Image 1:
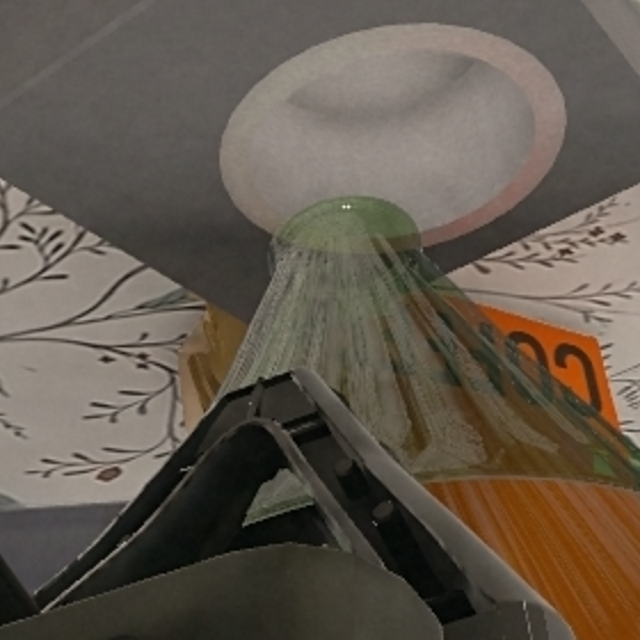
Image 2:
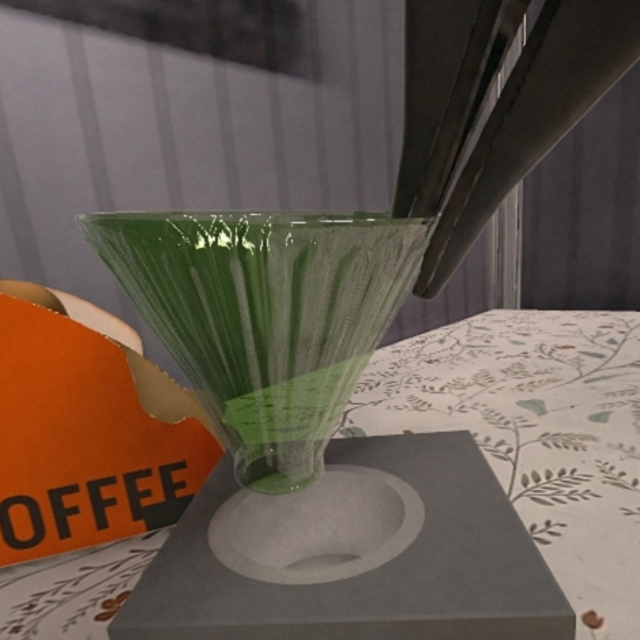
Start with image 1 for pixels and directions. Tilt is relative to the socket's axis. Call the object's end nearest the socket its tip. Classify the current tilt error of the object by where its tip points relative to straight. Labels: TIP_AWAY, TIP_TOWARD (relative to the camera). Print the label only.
TIP_AWAY
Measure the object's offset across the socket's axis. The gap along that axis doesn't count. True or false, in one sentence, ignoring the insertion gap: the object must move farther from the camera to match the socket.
False, it must not move farther from the camera.
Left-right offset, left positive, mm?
11.8 mm
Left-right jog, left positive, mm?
-11.8 mm
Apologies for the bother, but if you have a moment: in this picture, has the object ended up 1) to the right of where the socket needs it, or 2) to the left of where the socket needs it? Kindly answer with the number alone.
2
